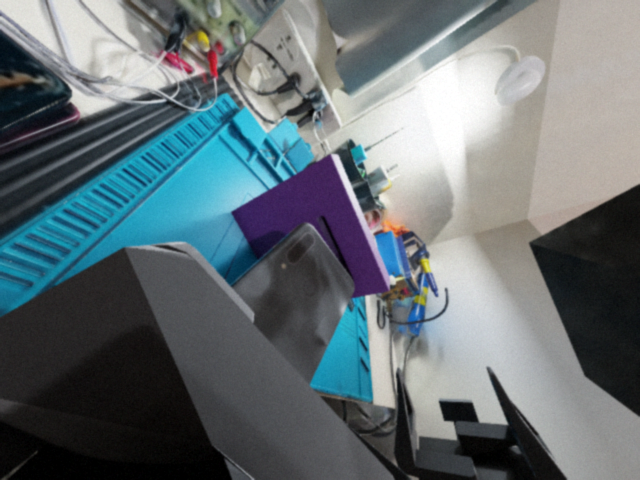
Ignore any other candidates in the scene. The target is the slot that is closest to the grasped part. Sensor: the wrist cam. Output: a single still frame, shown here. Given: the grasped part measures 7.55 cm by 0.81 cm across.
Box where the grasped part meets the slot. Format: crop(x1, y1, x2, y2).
crop(240, 160, 460, 380)
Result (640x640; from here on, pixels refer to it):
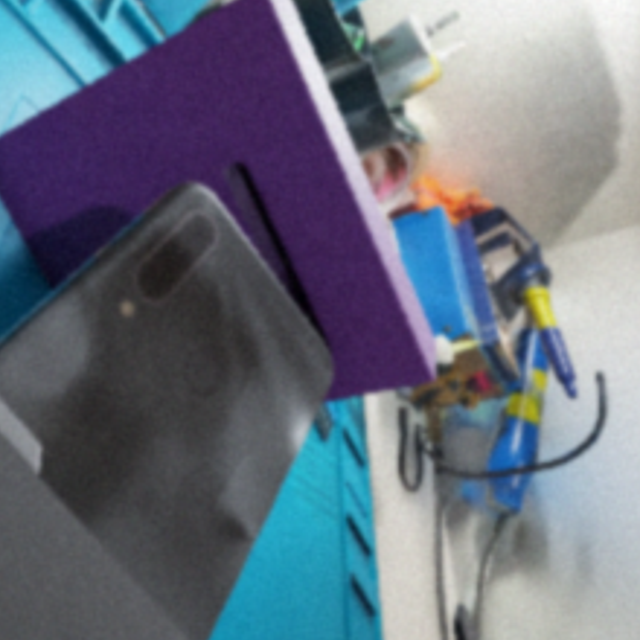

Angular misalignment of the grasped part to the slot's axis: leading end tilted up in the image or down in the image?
Up

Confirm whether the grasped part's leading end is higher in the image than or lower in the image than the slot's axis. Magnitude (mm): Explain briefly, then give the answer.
Leading end at [265, 274], slot at [279, 265]
Gap along the axis ≈ 23.6 mm
Pushed straight in, it lands at [285, 244]
Its miss has a component of 21.3 px up in the image
Scale that way ≈ 2.69 px/mm
Offset = 21.3 / 2.69 = 7.9 mm
Answer: Higher, 7.9 mm

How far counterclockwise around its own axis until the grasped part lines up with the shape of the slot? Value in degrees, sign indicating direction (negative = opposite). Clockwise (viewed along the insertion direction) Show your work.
Across its leading end, its midline runs from [199, 185] to [326, 355]
Matched to the slot, that would run from [211, 180] to [313, 357]
So it's rolled about 8° counterclockwise
Answer: -8

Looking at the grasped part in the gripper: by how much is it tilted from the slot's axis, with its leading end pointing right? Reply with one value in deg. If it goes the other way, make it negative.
9

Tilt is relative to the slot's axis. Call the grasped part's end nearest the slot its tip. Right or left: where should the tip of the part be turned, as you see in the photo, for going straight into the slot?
left

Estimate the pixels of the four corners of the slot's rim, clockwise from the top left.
[220, 169], [243, 159], [334, 356], [312, 361]

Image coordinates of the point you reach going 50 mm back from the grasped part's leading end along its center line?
[175, 397]

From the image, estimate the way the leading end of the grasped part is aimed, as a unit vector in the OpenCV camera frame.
[0.47, -0.54, 0.70]

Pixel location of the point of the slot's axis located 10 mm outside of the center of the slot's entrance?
[271, 277]

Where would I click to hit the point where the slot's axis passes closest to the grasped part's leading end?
[259, 296]
